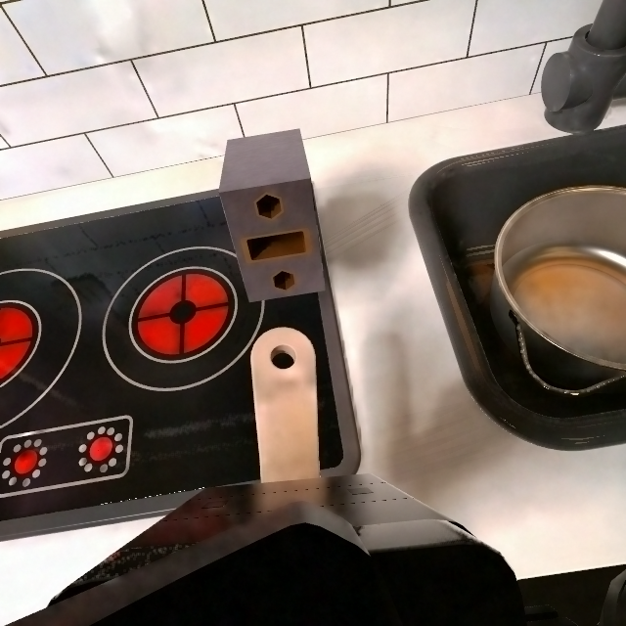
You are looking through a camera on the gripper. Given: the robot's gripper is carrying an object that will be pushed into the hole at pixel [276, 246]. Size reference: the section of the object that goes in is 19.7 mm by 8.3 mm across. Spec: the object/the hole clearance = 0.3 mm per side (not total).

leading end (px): (281, 331)
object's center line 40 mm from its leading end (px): (289, 462)
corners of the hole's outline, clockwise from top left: (246, 239), (303, 230), (306, 252), (251, 260)
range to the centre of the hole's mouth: 16.0 cm
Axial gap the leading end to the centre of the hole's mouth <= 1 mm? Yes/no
no
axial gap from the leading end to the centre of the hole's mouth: 32.8 mm
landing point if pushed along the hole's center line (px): (277, 273)
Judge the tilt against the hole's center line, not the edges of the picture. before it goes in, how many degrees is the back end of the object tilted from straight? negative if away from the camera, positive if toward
-27.3°
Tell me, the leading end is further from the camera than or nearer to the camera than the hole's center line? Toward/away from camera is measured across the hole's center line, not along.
further
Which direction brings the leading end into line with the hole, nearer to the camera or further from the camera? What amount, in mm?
nearer, 11.9 mm
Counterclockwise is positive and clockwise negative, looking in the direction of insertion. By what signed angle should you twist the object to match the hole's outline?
+9.2°
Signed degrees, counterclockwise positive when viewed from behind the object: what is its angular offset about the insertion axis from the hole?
-9.2
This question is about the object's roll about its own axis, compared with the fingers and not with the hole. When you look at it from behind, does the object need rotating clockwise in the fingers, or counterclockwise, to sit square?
counterclockwise
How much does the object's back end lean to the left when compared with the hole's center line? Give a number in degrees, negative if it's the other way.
-0.1
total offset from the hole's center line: 11.9 mm
